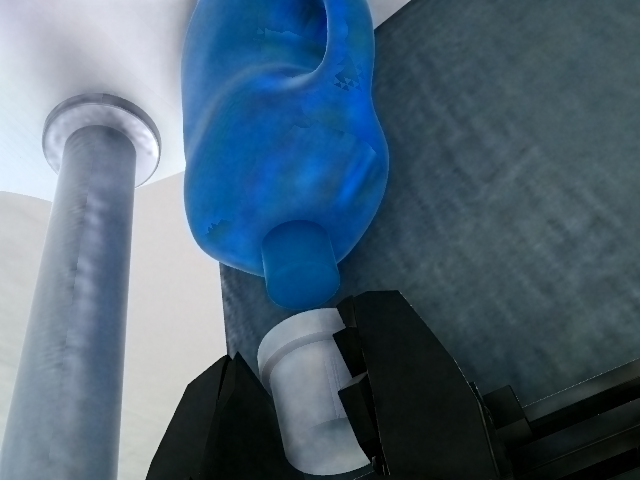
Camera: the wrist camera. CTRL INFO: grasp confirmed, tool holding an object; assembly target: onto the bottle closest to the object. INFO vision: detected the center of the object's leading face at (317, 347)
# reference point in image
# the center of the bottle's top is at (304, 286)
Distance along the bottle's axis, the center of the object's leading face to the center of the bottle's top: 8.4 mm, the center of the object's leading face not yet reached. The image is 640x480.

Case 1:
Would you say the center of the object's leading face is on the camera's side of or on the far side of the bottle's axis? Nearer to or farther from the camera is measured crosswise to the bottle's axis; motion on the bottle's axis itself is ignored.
far side
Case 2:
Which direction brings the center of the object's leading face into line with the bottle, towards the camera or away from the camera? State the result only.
towards
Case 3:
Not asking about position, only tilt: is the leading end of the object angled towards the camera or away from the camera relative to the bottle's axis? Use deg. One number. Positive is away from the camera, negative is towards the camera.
1
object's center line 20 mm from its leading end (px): (336, 432)
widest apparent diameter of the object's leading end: 121 px
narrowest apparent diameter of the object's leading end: 73 px
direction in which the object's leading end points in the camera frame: [-0.18, -0.67, 0.72]
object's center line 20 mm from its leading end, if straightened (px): (335, 434)
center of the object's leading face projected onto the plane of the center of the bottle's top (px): (311, 316)
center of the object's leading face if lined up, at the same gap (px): (310, 317)
